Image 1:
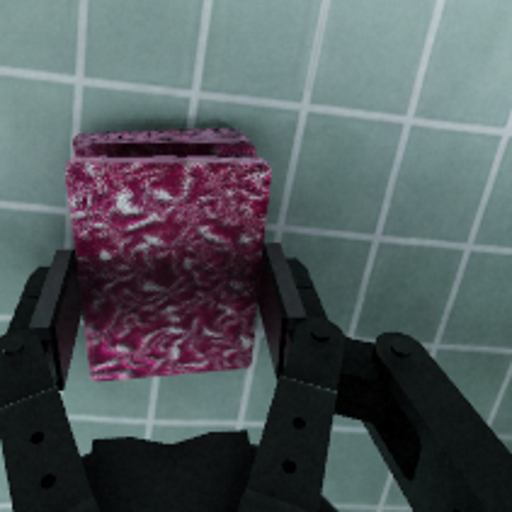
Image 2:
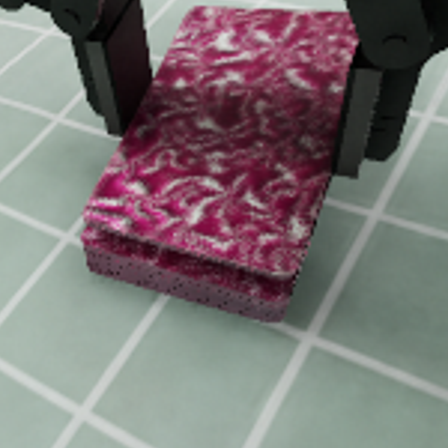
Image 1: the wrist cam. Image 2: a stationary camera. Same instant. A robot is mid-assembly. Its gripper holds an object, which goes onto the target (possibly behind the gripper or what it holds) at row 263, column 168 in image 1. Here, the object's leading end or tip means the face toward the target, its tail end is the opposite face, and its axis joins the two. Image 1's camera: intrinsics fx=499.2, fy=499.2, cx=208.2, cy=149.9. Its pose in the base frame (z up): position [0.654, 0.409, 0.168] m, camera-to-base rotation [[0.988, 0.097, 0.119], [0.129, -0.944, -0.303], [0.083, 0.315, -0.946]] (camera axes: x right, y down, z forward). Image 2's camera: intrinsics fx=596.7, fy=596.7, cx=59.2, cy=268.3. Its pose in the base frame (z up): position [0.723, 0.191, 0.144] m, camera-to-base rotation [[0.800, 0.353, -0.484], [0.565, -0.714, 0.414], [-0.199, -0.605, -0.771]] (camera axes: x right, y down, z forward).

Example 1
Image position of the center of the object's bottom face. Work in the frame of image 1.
(170, 273)
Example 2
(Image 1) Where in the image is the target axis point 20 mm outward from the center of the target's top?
(169, 296)
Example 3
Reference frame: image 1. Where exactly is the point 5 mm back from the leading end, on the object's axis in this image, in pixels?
(170, 284)
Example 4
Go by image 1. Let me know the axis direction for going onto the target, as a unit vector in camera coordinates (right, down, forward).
[-0.08, -0.31, 0.95]
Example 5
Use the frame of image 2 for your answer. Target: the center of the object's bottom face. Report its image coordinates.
(233, 127)
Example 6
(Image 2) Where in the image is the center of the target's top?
(227, 162)
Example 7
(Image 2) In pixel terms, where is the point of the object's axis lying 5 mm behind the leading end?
(232, 115)
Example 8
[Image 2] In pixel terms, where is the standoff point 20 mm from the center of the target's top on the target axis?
(229, 108)
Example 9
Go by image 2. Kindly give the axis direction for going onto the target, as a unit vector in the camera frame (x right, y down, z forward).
[0.20, 0.60, 0.77]
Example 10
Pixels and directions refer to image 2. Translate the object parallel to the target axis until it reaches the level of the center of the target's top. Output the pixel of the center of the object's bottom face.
(232, 156)
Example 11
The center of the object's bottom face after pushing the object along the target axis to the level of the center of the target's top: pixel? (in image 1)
(169, 255)
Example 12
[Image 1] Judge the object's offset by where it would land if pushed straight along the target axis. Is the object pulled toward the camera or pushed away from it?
pulled
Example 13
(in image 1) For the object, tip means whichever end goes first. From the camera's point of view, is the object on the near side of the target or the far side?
The near side.
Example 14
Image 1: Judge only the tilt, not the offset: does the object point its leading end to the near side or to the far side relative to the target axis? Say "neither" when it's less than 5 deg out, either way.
Near side
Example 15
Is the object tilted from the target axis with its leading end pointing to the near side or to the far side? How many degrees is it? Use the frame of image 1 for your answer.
9.6 deg to the near side
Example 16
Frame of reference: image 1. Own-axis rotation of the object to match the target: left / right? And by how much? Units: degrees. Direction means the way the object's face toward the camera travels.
0.5 deg right
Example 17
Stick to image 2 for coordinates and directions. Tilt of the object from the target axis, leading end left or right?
Right
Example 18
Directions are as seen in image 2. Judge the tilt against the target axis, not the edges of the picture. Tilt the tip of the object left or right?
Left
